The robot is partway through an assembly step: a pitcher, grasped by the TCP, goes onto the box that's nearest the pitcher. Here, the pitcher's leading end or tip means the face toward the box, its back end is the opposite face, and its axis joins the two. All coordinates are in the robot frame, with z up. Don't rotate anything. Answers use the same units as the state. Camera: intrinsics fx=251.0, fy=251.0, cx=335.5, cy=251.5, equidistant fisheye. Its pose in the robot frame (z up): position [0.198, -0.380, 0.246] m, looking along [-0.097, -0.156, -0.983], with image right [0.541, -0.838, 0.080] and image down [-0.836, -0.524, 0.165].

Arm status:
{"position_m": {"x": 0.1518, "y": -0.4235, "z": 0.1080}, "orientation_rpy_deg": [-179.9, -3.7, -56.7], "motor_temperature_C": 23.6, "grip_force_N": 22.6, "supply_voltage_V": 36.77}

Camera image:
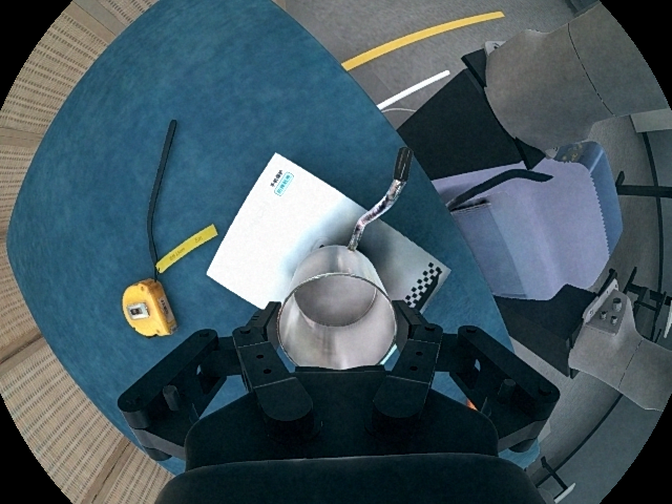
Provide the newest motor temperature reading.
23.6 C
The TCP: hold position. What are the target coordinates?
{"x": 0.1518, "y": -0.4235, "z": 0.1080}
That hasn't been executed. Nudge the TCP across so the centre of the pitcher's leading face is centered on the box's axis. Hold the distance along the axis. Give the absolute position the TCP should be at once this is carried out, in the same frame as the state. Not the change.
{"x": 0.1595, "y": -0.4158, "z": 0.1080}
